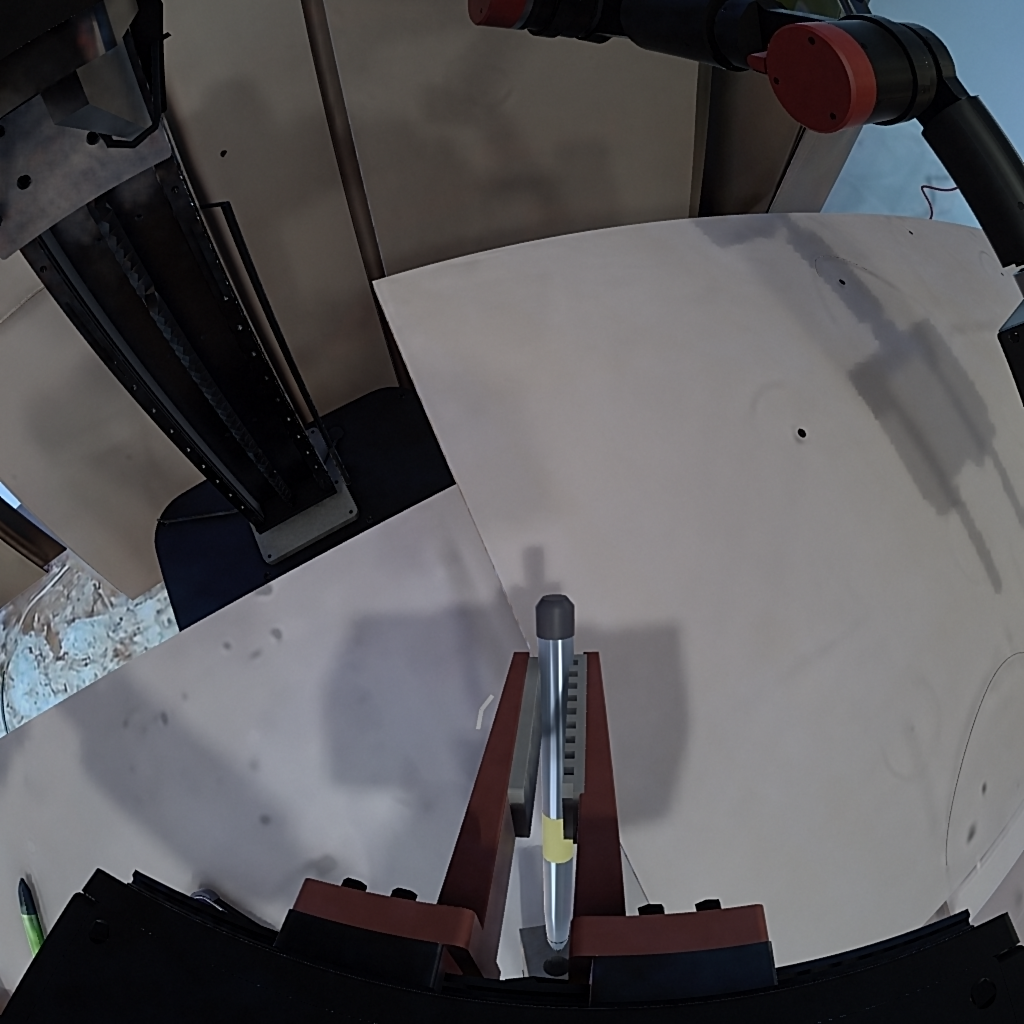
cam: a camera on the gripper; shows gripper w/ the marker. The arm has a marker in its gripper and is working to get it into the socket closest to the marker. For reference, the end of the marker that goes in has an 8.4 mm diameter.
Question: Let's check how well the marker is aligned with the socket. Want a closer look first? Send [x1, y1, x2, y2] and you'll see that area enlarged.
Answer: [490, 900, 590, 1000]
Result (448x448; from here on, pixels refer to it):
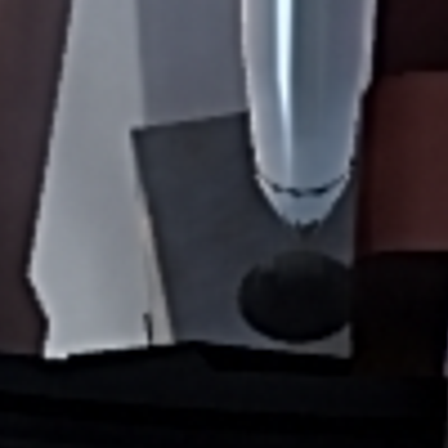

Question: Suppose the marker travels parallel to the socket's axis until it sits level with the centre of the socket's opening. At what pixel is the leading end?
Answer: (304, 297)

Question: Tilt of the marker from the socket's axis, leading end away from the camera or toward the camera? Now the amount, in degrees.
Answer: Toward, 3 degrees

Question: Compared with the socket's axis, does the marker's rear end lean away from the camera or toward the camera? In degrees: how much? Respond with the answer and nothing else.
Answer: Away, 3 degrees

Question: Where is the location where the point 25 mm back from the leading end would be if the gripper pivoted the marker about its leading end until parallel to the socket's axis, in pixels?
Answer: (298, 54)

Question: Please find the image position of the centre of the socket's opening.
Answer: (299, 296)

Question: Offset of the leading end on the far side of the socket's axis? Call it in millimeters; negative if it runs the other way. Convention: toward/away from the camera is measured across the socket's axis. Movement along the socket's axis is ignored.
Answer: -0.1

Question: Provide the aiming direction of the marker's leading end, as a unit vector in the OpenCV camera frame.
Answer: [0.04, 1.00, 0.08]

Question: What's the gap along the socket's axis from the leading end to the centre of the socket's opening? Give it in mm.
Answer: 11.0 mm

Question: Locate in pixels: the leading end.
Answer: (302, 231)

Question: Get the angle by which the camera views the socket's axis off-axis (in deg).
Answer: 31 degrees

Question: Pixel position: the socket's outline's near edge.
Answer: (300, 344)
